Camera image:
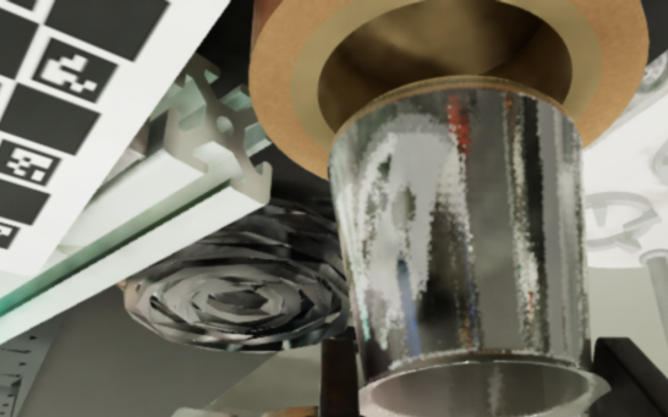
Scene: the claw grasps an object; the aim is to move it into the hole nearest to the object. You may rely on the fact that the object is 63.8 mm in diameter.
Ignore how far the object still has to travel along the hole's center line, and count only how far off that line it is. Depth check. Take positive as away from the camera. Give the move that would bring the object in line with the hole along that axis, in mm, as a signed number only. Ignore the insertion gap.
-7.3
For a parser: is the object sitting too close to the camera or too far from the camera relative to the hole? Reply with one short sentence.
It is too far from the camera.
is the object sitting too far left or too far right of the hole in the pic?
too far right
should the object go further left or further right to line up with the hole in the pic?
further left
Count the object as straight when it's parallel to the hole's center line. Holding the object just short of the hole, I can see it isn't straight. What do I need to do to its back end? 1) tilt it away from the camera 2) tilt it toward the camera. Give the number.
2
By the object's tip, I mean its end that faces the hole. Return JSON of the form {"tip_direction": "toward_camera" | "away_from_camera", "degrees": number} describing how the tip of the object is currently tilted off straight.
{"tip_direction": "toward_camera", "degrees": 2}
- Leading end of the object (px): (449, 144)
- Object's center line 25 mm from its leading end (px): (456, 228)
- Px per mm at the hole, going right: 3.9
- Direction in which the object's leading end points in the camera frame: [0.01, -0.89, 0.46]
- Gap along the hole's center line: 11.0 mm
